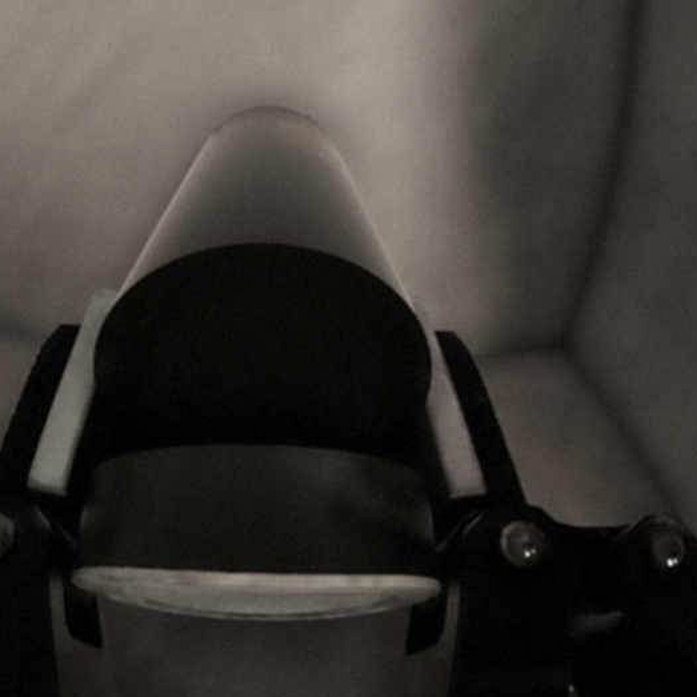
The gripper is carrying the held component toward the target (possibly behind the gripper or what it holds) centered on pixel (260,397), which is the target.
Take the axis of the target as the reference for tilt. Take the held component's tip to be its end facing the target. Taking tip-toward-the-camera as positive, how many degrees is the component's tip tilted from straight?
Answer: 18 degrees

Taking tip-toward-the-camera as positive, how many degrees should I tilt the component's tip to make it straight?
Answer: -18 degrees

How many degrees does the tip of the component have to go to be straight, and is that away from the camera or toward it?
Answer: 18°, away from the camera

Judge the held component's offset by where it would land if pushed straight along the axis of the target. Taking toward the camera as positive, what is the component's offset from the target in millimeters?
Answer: -12.7 mm
